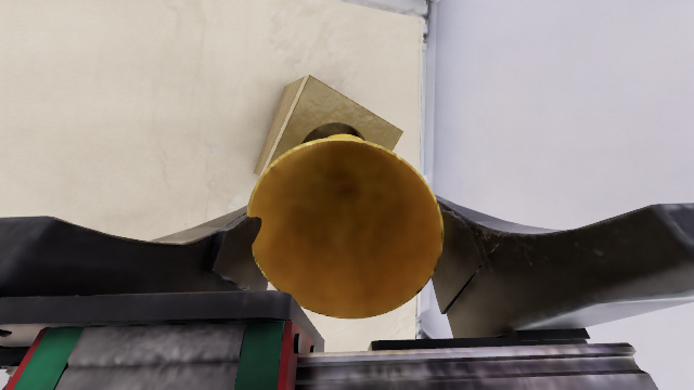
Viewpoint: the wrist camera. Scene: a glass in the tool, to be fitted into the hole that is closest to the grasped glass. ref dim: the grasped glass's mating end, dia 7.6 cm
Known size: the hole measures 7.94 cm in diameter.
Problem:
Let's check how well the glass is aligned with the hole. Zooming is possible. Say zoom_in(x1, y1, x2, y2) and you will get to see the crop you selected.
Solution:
zoom_in(250, 60, 570, 380)
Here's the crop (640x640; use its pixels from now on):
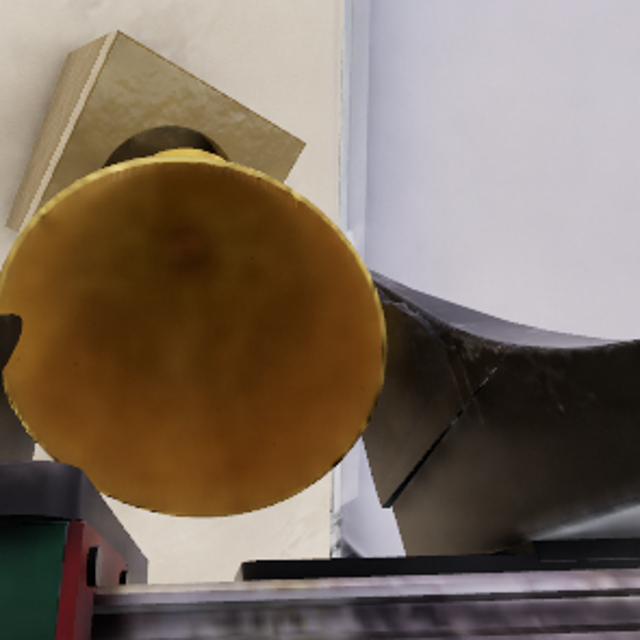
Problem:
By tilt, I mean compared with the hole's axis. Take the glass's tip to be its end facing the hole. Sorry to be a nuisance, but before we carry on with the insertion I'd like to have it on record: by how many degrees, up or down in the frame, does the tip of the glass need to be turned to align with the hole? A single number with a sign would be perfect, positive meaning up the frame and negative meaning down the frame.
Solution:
+8°
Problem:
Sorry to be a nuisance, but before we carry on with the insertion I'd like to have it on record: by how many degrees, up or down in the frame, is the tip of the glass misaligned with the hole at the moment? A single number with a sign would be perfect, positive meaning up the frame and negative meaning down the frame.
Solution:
-8°
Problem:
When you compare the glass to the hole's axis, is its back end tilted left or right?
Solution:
left
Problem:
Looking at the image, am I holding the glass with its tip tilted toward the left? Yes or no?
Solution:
No
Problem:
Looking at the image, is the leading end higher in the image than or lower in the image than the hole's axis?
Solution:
lower
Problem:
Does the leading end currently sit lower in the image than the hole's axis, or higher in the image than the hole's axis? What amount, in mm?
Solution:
lower, 8.3 mm
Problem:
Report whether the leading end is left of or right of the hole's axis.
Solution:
right
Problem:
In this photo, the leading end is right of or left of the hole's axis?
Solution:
right
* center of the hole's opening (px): [169, 201]
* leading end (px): [185, 222]
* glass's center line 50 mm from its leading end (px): [186, 242]
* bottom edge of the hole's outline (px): [170, 269]
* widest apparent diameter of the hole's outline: 148 px
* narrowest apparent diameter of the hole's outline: 140 px
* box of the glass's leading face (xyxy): [112, 148, 256, 291]
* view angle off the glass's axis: 10 deg
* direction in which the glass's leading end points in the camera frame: [-0.03, -0.26, 0.97]
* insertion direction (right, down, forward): [-0.26, -0.37, 0.89]
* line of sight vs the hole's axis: 19 deg
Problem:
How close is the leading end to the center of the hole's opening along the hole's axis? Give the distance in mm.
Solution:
Can't tell exactly at this size: probably 0 to 27 mm. A closer look would settle it.
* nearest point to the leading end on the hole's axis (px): [174, 207]
